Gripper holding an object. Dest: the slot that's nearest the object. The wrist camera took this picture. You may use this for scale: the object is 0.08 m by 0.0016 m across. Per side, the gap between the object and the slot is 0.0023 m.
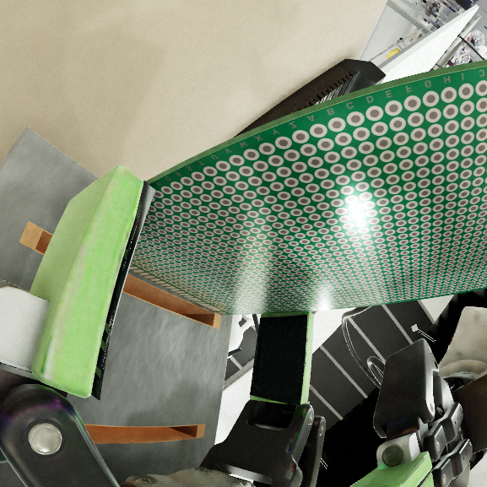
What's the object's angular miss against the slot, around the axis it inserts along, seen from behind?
2 degrees clockwise

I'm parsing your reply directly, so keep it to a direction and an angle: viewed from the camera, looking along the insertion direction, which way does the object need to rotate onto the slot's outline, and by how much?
counterclockwise 2°

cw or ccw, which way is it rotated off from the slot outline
cw

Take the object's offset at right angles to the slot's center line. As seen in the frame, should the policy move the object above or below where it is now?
Below

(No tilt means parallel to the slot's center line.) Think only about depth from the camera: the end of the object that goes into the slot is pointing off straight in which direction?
Away from the camera

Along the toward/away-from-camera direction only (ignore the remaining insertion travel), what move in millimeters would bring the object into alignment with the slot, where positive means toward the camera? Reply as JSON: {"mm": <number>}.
{"mm": 5.9}

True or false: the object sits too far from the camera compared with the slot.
True

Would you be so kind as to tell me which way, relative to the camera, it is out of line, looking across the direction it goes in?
Away from the camera
